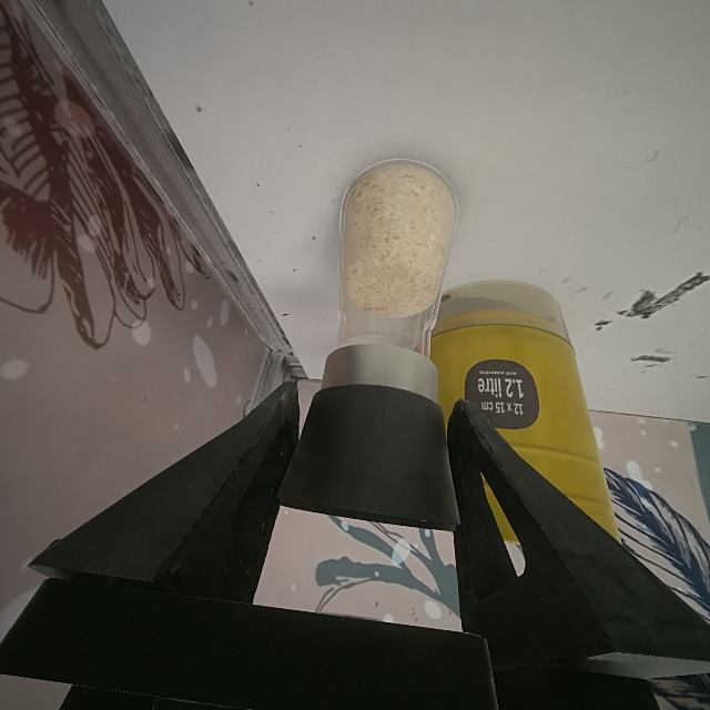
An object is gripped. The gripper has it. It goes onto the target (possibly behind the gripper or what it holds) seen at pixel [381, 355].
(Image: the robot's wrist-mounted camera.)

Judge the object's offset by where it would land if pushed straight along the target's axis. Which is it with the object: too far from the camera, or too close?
Too far from the camera, 1.8 mm.
